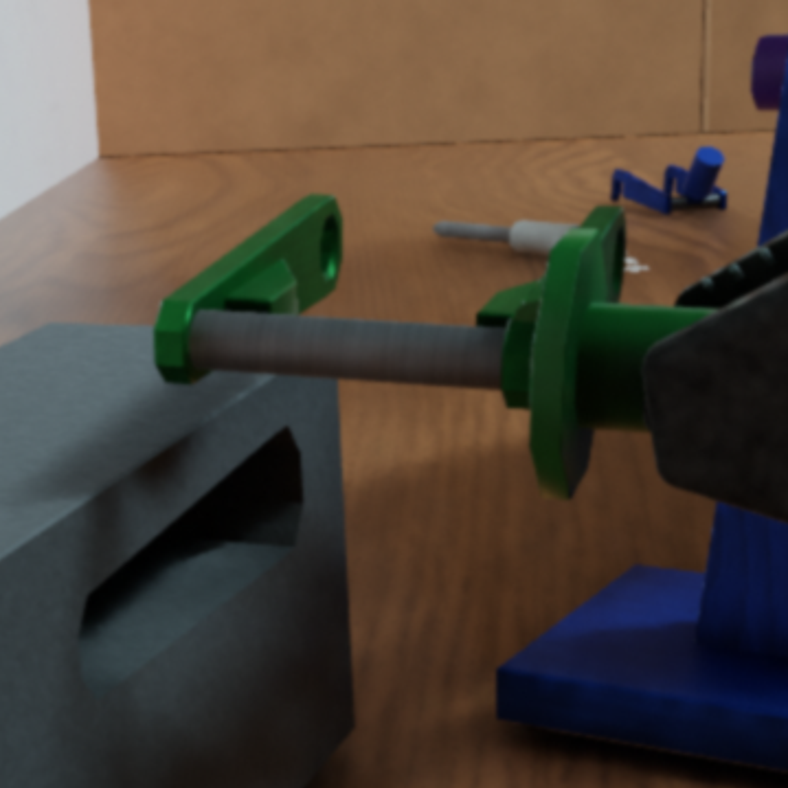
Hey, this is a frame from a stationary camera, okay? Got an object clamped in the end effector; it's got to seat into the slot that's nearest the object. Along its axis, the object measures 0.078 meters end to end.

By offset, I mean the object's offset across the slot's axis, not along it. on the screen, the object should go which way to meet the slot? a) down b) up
a
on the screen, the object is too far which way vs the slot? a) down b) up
b
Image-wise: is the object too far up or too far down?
Too far up
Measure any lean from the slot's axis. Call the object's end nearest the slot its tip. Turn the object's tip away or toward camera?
away
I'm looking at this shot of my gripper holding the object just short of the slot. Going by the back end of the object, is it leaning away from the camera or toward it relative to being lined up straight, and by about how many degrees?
Away from the camera, 5°
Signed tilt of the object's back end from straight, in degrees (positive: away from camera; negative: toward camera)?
+5°
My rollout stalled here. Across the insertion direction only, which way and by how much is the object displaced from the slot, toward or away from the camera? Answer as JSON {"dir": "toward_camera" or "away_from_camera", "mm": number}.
{"dir": "toward_camera", "mm": 1.1}
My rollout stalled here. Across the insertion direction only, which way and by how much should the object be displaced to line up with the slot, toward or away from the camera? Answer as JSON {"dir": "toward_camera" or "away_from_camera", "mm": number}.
{"dir": "away_from_camera", "mm": 1.1}
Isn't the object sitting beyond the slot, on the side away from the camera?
No
